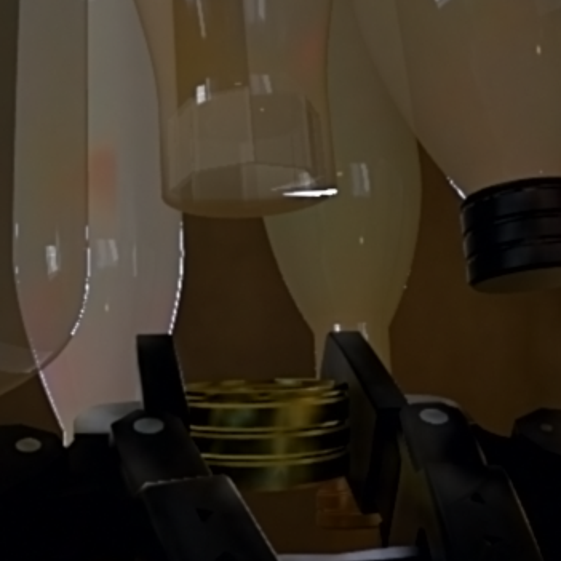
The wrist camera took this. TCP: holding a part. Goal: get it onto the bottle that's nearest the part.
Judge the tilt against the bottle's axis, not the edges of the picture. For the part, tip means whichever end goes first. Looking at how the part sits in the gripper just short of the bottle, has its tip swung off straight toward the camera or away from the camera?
Its tip has swung 8° toward the camera.

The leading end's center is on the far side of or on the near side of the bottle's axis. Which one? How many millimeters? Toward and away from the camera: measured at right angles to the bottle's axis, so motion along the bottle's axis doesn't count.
far side, 14.8 mm

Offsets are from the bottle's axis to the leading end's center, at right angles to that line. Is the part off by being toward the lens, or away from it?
Away from the lens, 14.8 mm.

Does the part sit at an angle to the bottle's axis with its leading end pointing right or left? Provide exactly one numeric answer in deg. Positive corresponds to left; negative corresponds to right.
-1
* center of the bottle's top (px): [249, 193]
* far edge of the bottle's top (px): [250, 217]
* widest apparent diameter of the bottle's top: 176 px
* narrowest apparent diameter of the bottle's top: 53 px
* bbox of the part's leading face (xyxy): [170, 379, 349, 391]
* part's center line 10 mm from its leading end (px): [260, 436]
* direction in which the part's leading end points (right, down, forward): [-0.02, -0.99, 0.11]
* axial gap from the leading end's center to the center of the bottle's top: 33.6 mm
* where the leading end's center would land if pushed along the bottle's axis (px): [251, 215]
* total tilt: 8 degrees
